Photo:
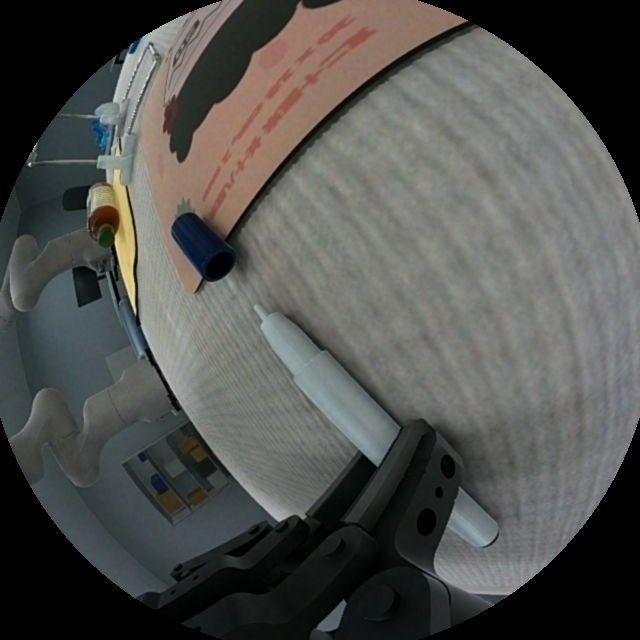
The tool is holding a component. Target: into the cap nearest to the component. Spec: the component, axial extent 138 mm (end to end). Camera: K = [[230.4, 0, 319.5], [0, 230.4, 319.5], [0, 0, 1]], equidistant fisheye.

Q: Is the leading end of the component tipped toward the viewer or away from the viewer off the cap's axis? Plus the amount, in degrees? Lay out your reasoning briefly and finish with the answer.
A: If it were straight, the component would be seen about 64° from end-on
It's seen about 65° from end-on
Its rear end leans 65 - 64 = 1° away from the viewer, so its leading end points toward the viewer
So: 1° toward
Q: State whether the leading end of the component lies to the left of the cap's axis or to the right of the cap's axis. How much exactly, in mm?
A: 0.1 mm right
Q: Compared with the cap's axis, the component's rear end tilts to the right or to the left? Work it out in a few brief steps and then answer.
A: Leading end at [257, 305]
50 mm back along its center line: [361, 420]
If it were straight, that would be at [368, 414]
The difference has a component of 8.9 px to the left
At about 3.29 px/mm, that's 8.9 / 3.29 = 2.7 mm
Its rear end leans asin(2.7 / 50) = 3° that way, so its leading end points to the right
So: left
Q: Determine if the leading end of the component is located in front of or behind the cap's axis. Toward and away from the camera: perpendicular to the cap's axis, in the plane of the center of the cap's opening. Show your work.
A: Leading end at [257, 305], cap at [219, 265]
Gap along the axis ≈ 19.4 mm
Pushed straight in, it lands at [226, 272]
Its miss has a component of 9.3 px away from the viewer
Scale that way ≈ 1.67 px/mm
Offset = 9.3 / 1.67 = 5.6 mm
So: behind
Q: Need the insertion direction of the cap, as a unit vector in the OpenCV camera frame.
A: [-0.71, -0.67, 0.22]
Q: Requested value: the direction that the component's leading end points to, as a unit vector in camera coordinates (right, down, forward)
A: [-0.67, -0.71, 0.21]
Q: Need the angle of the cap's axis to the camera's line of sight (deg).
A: 50
